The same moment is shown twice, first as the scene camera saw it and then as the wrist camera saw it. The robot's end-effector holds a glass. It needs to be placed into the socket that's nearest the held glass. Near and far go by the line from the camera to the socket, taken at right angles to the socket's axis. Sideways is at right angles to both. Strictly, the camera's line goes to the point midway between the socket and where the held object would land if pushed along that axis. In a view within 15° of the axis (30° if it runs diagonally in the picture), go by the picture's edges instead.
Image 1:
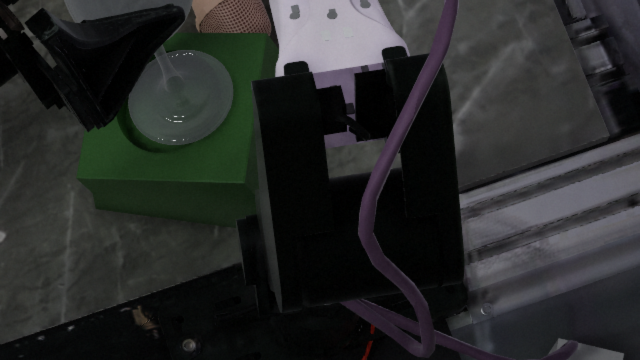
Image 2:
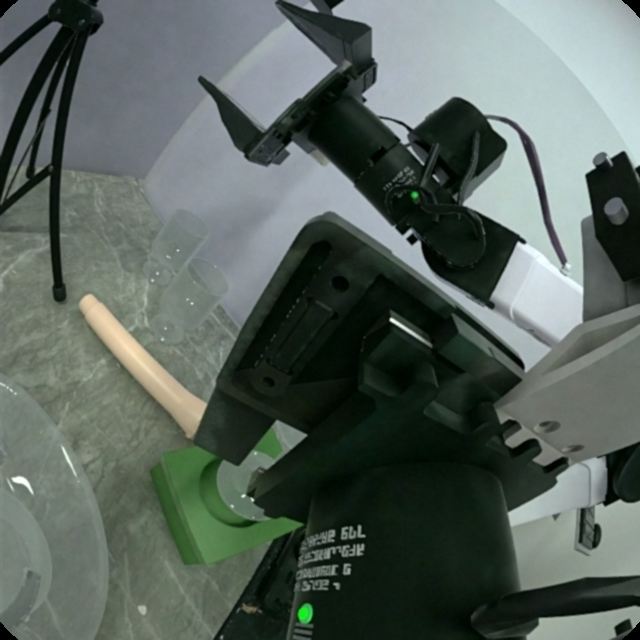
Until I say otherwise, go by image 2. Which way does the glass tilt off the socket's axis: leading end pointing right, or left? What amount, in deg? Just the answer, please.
left, 1 deg
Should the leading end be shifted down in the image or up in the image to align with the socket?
down
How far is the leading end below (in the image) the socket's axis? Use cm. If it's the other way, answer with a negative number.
-0.50
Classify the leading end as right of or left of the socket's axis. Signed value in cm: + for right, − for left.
1.16
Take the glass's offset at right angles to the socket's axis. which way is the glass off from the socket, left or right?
right
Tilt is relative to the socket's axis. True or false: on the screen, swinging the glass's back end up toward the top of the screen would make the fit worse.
True
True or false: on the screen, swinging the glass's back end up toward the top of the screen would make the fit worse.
True
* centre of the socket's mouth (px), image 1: (168, 101)
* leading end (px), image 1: (181, 98)
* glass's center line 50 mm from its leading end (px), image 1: (163, 60)
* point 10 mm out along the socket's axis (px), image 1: (162, 95)
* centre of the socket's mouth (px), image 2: (238, 489)
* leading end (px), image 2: (253, 485)
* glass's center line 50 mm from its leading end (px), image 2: (276, 463)
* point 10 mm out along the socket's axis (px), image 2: (241, 487)
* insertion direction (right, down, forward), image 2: [-0.49, 0.63, 0.60]
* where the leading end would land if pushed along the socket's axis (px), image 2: (250, 486)
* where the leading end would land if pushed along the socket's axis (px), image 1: (185, 103)
